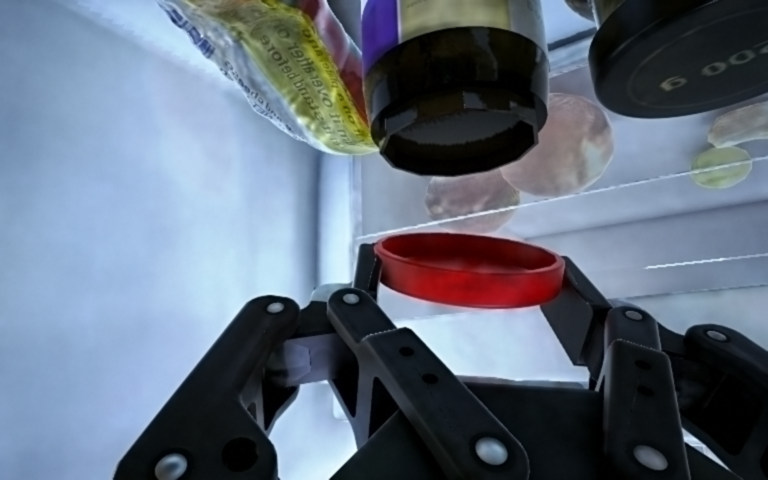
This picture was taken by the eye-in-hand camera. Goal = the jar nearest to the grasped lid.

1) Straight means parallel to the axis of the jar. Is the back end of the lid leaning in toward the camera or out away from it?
away
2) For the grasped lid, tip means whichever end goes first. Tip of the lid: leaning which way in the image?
Right
